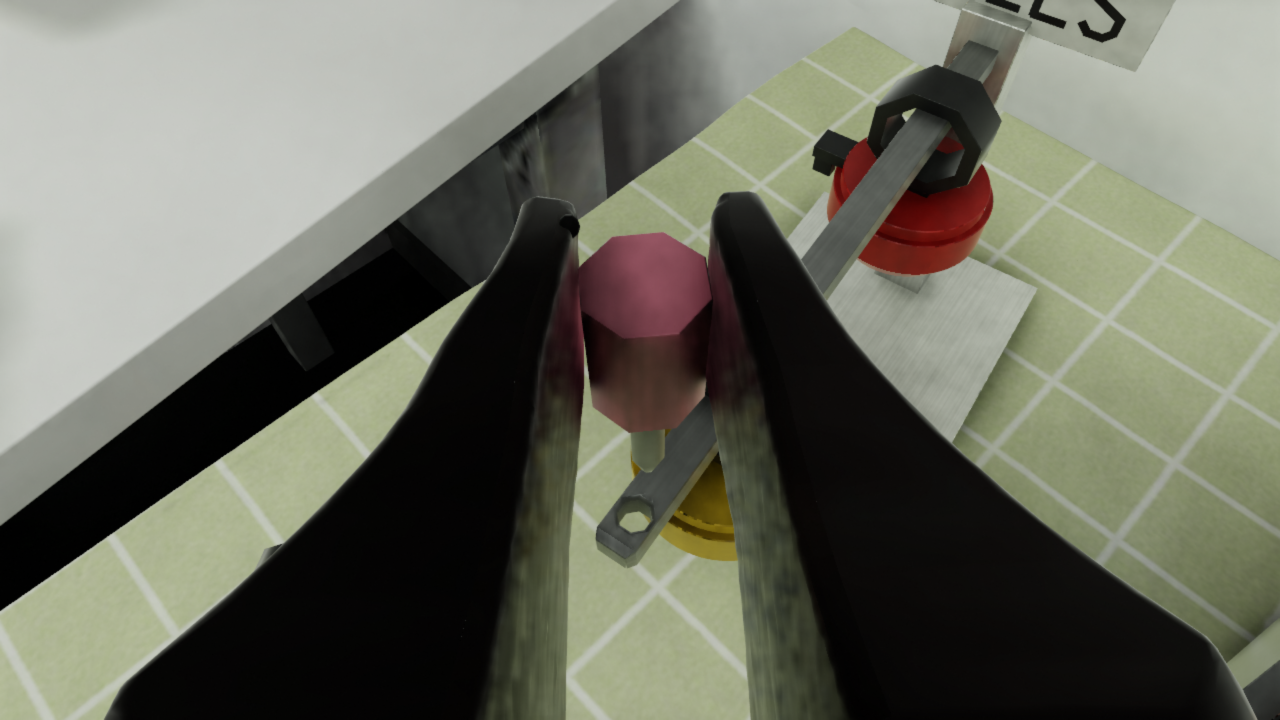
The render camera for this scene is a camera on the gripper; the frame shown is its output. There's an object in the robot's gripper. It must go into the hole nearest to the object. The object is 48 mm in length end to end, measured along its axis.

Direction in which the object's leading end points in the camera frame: [0.02, 0.54, 0.84]
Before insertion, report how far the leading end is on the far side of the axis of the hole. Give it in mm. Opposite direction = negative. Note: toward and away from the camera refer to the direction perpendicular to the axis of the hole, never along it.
-3.4
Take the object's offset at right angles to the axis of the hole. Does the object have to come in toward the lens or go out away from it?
out
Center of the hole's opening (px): x=634, y=514
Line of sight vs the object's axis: 25.8°
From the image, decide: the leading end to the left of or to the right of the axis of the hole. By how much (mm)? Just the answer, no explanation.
2.6 mm right
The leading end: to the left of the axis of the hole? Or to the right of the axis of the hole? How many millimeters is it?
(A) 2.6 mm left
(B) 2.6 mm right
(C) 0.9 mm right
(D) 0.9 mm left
B
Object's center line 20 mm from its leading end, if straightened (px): x=646, y=403
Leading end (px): x=648, y=466
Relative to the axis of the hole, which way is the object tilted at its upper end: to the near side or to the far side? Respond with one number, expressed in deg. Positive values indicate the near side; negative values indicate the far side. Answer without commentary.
0.7
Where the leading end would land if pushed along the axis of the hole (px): x=649, y=530
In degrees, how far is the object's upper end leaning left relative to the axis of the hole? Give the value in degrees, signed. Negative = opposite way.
0.0
